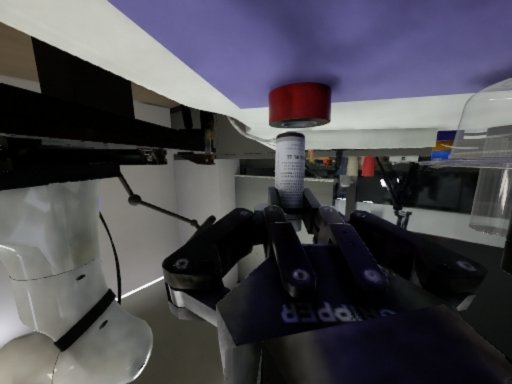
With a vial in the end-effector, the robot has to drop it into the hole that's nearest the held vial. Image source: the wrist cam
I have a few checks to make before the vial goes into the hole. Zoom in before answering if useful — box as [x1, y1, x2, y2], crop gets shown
[210, 70, 390, 250]
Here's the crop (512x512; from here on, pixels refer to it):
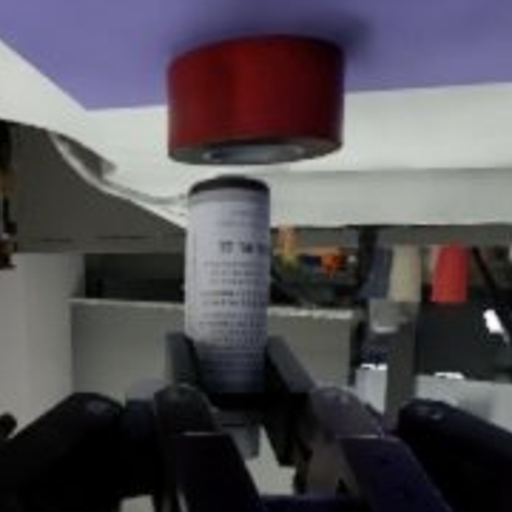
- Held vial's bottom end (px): (228, 186)
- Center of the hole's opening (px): (252, 154)
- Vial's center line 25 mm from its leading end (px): (226, 272)
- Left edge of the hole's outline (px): (208, 156)
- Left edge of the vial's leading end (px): (188, 188)
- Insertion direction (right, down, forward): [-0.02, -0.99, -0.17]
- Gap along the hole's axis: 10.5 mm
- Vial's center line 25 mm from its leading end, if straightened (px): (227, 273)
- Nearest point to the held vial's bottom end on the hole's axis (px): (252, 189)
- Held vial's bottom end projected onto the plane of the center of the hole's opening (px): (229, 149)
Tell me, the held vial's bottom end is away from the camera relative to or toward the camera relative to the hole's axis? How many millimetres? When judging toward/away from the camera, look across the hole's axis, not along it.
Hard to tell from this view: probably between 25.0 mm toward and 3.0 mm toward. I'd look again from closer, or from another side.
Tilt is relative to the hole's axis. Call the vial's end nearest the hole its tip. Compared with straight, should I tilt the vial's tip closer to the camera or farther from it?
Closer to the camera.
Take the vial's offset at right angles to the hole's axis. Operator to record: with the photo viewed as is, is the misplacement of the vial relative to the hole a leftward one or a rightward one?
Leftward
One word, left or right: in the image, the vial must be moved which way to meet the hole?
right
